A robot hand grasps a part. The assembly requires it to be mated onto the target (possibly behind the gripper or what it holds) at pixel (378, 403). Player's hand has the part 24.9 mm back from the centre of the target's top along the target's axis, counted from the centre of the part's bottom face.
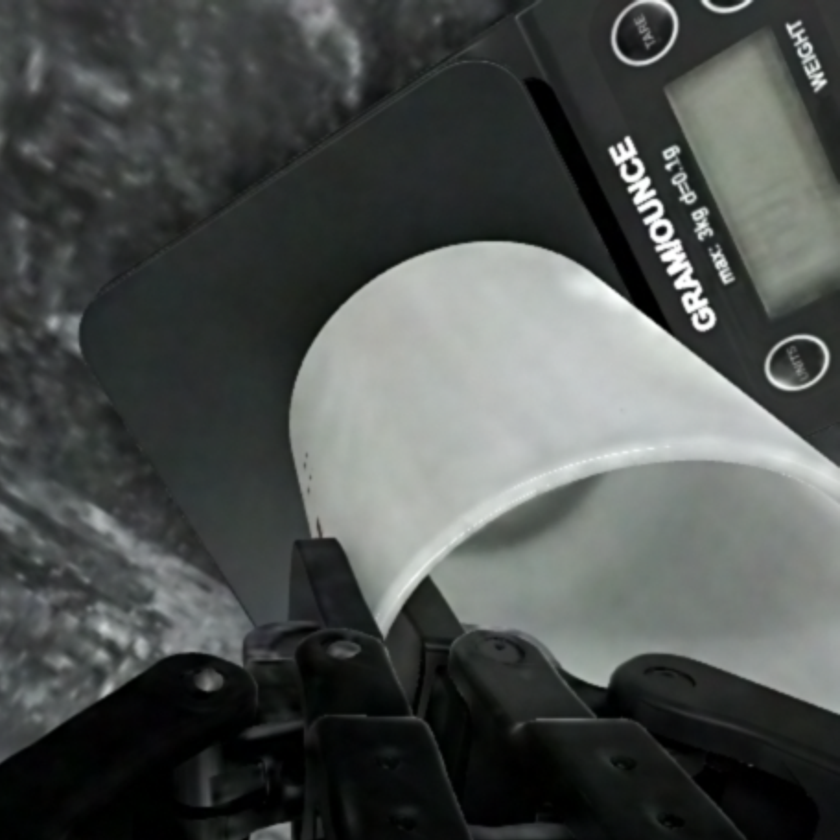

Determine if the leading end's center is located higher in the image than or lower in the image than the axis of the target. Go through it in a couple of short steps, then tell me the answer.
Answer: Leading end at x=458, y=408, target at x=378, y=403
Gap along the axis ≈ 24.9 mm
Pushed straight on, it lands at x=450, y=383
Its miss has a component of 24.3 px toward the top of the picture
Scale that way ≈ 3.76 px/mm
Offset = 24.3 / 3.76 = 6.5 mm
Answer: Higher

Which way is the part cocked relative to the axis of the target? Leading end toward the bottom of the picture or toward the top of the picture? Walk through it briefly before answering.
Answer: Leading end at x=458, y=408
50 mm back along its center line: x=526, y=520
If it were straight, that would be at x=479, y=476
The difference has a component of 43.6 px toward the bottom of the picture
At about 4.97 px/mm, that's 43.6 / 4.97 = 8.8 mm
Its rear end leans asin(8.8 / 50) = 10° that way, so its leading end points toward the top of the picture
Answer: Up
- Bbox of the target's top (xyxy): [55, 26, 730, 684]
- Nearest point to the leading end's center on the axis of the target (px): x=379, y=430
